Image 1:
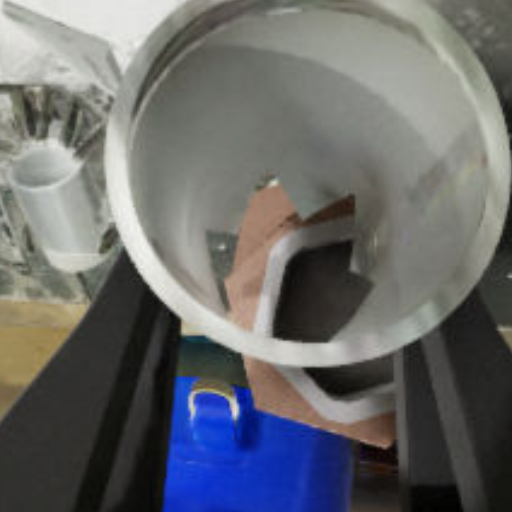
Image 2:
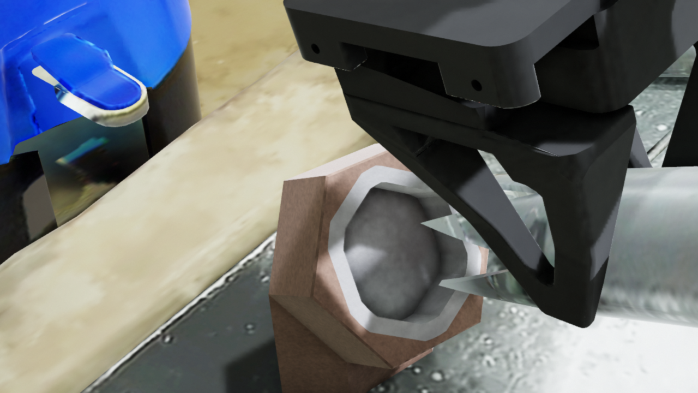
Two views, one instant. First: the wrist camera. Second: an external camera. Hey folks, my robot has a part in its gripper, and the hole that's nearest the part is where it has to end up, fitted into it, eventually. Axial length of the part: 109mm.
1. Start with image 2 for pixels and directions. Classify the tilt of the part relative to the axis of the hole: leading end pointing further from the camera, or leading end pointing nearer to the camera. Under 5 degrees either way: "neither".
neither

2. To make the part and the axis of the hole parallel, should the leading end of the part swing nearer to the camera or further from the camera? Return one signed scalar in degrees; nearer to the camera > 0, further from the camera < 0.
-2.8

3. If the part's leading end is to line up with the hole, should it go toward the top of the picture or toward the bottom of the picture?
down

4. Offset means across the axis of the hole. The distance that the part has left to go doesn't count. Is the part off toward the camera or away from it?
away

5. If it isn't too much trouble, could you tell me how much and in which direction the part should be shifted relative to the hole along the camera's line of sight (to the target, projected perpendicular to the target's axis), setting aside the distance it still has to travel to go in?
18.4 mm toward the camera

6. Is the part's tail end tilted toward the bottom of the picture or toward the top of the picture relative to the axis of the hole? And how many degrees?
2.4 degrees down

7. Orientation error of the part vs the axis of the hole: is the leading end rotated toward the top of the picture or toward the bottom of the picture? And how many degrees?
2.4 degrees up
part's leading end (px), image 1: [283, 286]
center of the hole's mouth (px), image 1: [351, 316]
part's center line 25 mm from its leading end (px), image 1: [285, 273]
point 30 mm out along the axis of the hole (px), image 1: [369, 316]
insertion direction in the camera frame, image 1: [0.06, 0.10, 0.99]
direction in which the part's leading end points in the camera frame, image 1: [0.07, 0.17, 0.98]
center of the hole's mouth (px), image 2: [407, 251]
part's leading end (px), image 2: [471, 235]
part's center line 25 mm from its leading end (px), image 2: [528, 237]
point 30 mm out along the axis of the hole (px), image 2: [468, 250]
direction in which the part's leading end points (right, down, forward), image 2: [-0.55, 0.00, 0.84]
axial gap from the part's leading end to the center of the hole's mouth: 6.3 mm
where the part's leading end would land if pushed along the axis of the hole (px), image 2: [458, 235]
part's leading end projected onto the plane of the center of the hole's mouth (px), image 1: [283, 287]

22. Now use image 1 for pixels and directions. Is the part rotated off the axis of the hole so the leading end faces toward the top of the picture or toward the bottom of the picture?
down

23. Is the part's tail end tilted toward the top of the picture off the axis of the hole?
yes
